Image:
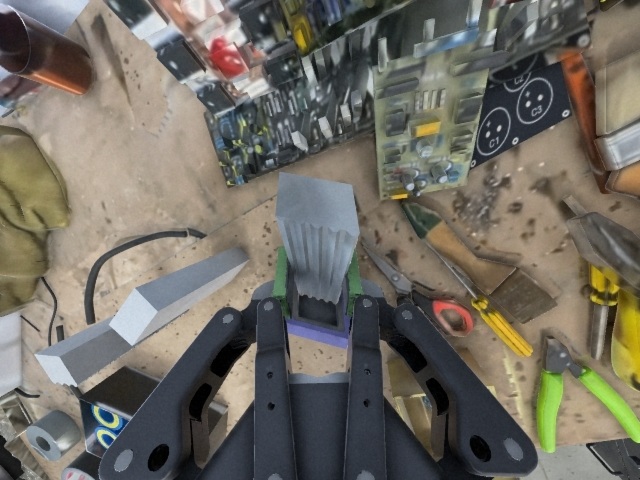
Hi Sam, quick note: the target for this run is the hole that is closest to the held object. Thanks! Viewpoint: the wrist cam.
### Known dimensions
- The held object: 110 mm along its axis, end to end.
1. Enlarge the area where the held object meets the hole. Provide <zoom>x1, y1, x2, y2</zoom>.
<zoom>180, 120, 440, 380</zoom>
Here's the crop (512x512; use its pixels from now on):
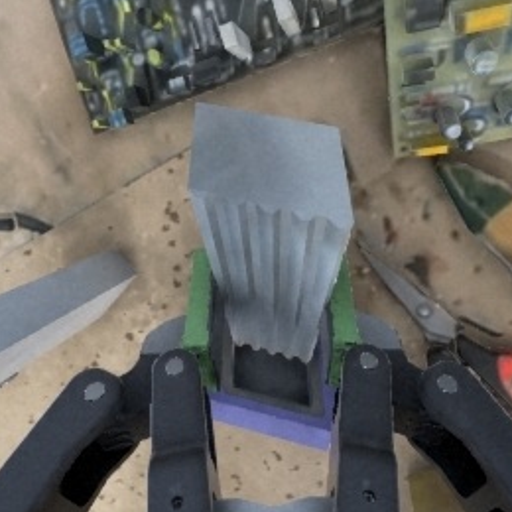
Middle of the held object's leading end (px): [270, 322]
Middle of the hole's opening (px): [269, 363]
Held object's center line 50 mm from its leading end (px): [268, 275]
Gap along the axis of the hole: 0.8 cm
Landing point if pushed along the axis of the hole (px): [270, 332]
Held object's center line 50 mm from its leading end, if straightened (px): [271, 247]
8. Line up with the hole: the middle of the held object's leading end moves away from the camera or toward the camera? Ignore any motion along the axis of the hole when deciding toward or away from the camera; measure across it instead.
Toward
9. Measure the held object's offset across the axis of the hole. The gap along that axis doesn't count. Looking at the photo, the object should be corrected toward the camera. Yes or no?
Yes
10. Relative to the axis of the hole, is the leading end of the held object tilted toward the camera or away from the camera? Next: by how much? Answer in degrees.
Away, 14 deg
